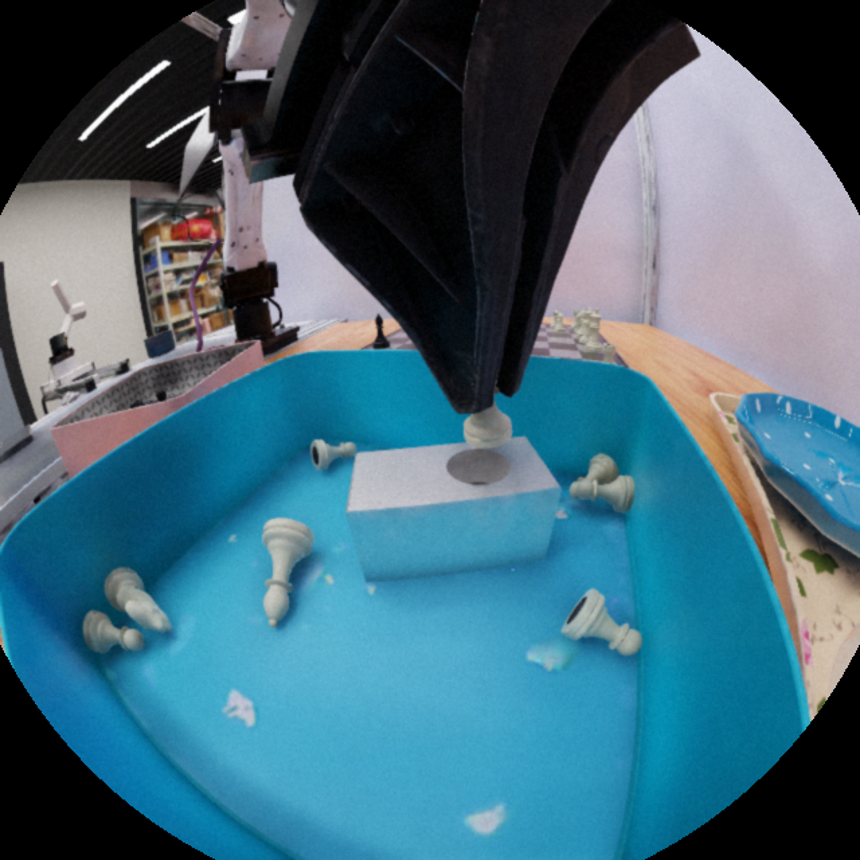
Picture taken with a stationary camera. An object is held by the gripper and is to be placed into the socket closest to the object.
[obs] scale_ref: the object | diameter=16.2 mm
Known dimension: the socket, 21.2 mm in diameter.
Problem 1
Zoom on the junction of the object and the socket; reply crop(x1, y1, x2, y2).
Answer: crop(400, 350, 560, 510)
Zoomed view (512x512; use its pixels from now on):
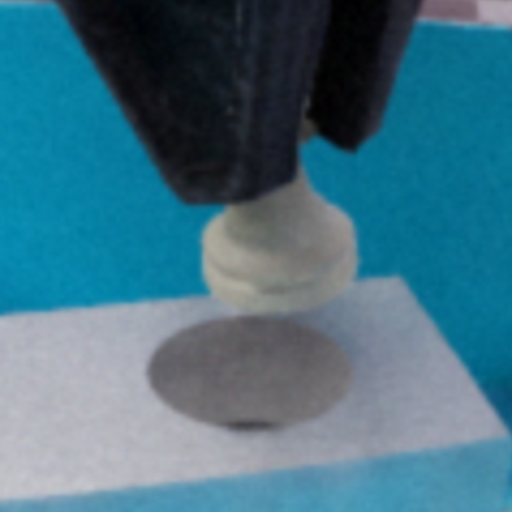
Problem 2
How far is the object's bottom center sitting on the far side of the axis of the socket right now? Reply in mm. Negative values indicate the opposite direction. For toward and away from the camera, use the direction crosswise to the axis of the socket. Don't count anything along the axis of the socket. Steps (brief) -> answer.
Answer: Bottom at [280, 271], socket at [250, 368]
Gap along the axis ≈ 7.7 mm
Pushed straight in, it lands at [278, 333]
Its miss has a component of 36.0 px away from the camera
Scale that way ≈ 5.09 px/mm
Offset = 36.0 / 5.09 = 7.1 mm
=> 7.1
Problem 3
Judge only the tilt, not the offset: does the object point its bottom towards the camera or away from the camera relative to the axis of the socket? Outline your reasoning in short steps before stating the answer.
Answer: If it were straight, the object would be seen about 61° from end-on
It's seen about 57° from end-on
Its back end leans 61 - 57 = 4° towards the camera, so its bottom points away from the camera
=> away
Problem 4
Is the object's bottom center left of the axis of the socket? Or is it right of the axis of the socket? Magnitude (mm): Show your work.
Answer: Bottom at [280, 271], socket at [250, 368]
Gap along the axis ≈ 7.7 mm
Pushed straight in, it lands at [278, 333]
Its miss has a component of 26.9 px right
Scale that way ≈ 9.42 px/mm
Offset = 26.9 / 9.42 = 2.9 mm
=> 2.9 mm right
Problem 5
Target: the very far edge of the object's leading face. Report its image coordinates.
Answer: [280, 232]
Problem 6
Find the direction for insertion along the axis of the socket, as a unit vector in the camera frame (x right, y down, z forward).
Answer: [0.06, 0.88, 0.46]
